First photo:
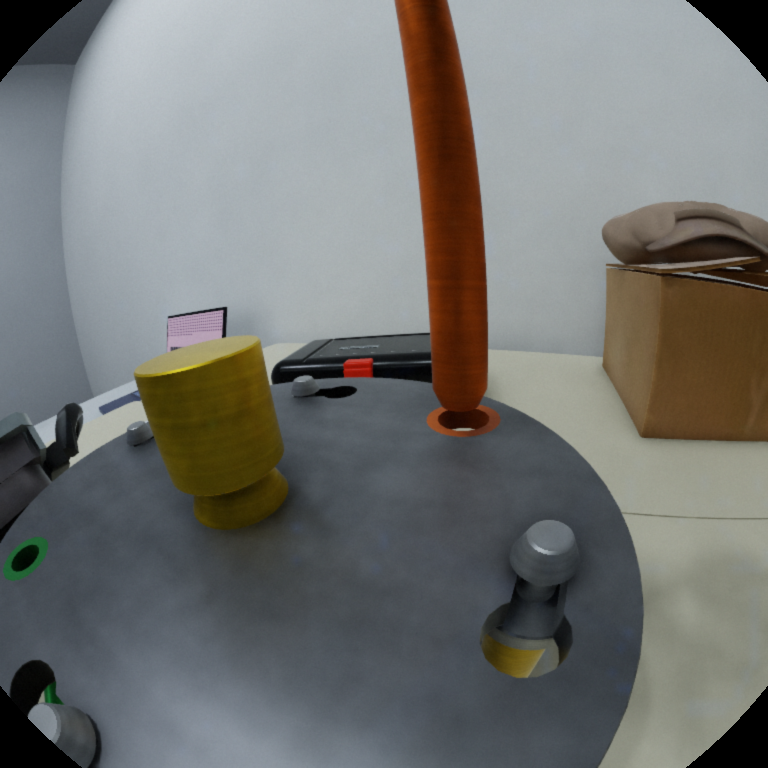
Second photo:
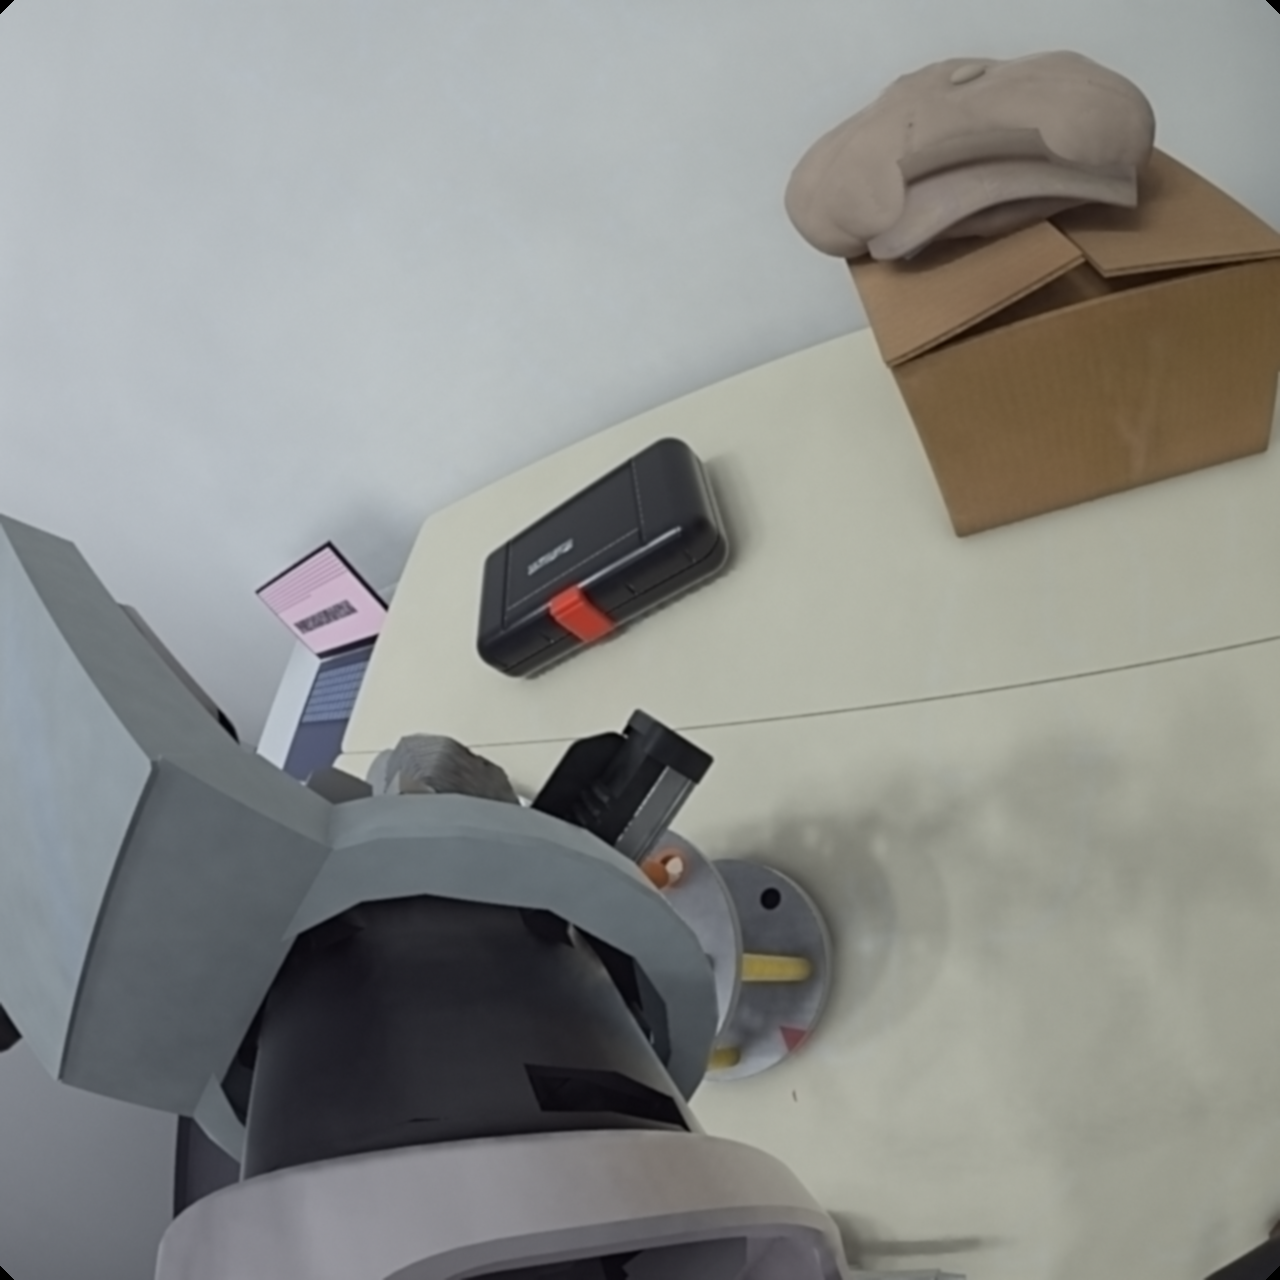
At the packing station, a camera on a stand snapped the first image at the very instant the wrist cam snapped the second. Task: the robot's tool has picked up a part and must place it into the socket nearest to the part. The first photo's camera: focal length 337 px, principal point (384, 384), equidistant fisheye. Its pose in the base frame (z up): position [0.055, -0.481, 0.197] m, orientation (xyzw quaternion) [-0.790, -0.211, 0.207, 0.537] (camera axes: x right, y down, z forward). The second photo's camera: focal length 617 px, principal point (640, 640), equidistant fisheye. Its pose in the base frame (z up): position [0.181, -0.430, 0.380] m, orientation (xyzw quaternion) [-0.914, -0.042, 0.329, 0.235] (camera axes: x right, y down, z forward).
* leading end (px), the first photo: (460, 403)
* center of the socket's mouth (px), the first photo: (463, 418)
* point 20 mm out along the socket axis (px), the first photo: (461, 337)
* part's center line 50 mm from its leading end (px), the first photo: (447, 167)
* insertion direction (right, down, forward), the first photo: [0.10, 0.94, 0.34]
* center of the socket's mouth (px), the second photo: (669, 868)
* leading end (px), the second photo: (660, 878)
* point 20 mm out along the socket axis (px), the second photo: (642, 860)
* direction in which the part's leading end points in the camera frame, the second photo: [0.57, 0.46, 0.68]
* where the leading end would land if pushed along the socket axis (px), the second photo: (669, 880)
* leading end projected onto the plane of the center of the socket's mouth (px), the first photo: (460, 428)
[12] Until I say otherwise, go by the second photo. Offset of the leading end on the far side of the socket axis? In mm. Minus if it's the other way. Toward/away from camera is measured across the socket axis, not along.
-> -1.7
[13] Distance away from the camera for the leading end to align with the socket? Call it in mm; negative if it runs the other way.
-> 1.7
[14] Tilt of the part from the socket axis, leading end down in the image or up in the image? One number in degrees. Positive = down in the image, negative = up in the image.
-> 0
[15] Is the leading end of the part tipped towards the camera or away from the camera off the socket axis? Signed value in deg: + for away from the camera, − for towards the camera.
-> 1
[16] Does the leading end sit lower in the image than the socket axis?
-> yes
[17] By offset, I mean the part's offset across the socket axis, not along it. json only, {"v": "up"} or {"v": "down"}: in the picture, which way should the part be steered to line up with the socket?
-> {"v": "up"}
